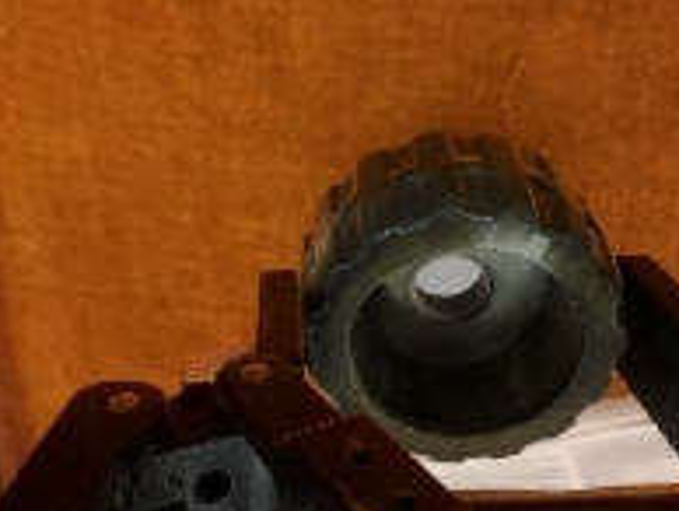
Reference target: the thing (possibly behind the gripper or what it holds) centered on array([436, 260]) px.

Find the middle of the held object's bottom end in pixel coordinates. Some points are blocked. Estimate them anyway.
(445, 263)
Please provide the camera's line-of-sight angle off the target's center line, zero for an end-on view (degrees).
32 degrees
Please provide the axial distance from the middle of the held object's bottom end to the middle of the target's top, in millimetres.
2.0 mm
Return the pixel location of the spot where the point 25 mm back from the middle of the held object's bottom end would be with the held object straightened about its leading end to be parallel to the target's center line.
(451, 335)
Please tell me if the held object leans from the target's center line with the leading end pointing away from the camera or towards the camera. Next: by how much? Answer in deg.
0 degrees
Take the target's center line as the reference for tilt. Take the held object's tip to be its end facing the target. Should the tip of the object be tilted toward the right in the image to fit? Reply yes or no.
yes
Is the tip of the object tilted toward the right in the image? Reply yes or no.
no
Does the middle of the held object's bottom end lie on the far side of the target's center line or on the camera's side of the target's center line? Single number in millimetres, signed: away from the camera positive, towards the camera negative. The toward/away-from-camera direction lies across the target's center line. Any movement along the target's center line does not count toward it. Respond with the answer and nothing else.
-0.6
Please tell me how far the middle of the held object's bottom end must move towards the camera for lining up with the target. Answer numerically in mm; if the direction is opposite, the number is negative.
-0.6
